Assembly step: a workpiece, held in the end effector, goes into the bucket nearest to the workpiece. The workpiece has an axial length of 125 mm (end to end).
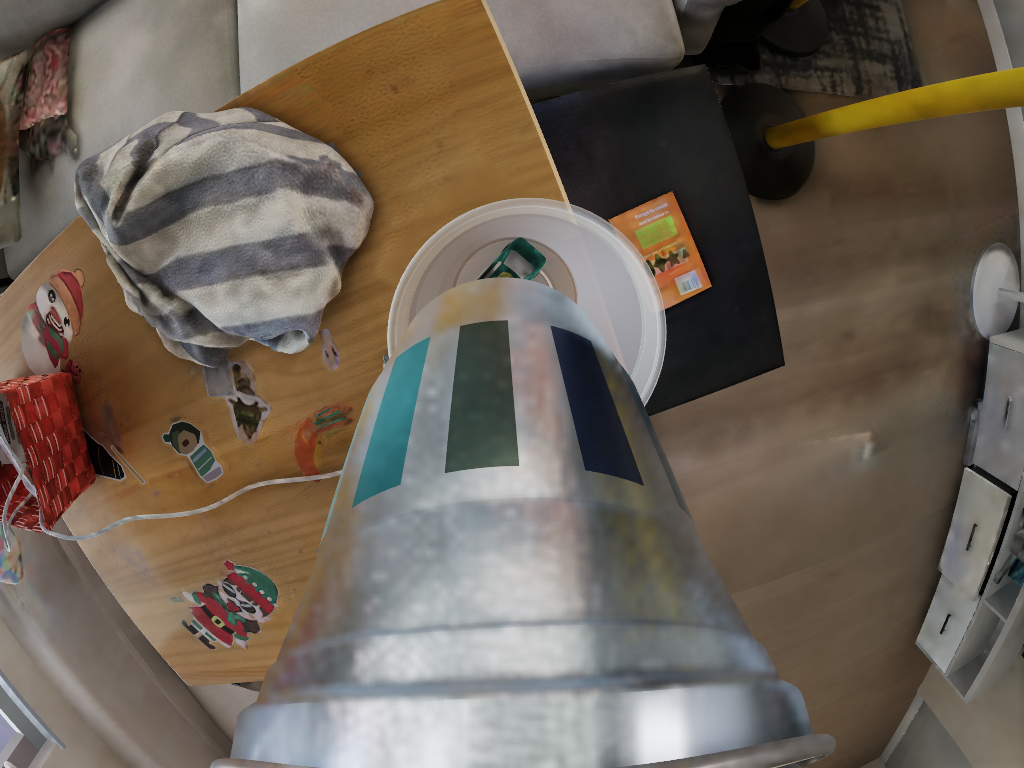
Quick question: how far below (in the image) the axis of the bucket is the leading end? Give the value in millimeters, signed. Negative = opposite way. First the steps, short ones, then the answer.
Leading end at (499, 368), bucket at (529, 342)
Gap along the axis ≈ 44.0 mm
Pushed straight in, it lands at (498, 339)
Its miss has a component of 3.4 px up in the image
Scale that way ≈ 2.44 px/mm
Offset = 3.4 / 2.44 = 1.4 mm
Answer: -1.4
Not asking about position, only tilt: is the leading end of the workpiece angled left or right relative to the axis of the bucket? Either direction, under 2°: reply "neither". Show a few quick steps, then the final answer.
Leading end at (499, 368)
50 mm back along its center line: (507, 490)
If it were straight, that would be at (501, 427)
The difference has a component of 5.7 px right
At about 4.4 px/mm, that's 5.7 / 4.4 = 1.3 mm
Its rear end leans asin(1.3 / 50) = 1° that way, so its leading end points left
Answer: neither
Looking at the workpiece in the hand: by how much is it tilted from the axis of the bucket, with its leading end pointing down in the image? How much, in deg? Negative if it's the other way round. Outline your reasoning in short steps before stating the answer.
Leading end at (499, 368)
50 mm back along its center line: (507, 490)
If it were straight, that would be at (501, 427)
The difference has a component of 68.5 px down in the image
At about 3.95 px/mm, that's 68.5 / 3.95 = 17.3 mm
Its rear end leans asin(17.3 / 50) = 20° that way, so its leading end points up in the image
Answer: -20
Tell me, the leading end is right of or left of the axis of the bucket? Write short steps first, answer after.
Leading end at (499, 368), bucket at (529, 342)
Gap along the axis ≈ 44.0 mm
Pushed straight in, it lands at (498, 339)
Its miss has a component of 30.7 px left
Scale that way ≈ 2.49 px/mm
Offset = 30.7 / 2.49 = 12.3 mm
Answer: Left
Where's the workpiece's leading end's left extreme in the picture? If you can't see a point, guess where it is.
(398, 370)
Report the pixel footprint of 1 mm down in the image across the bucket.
2.4
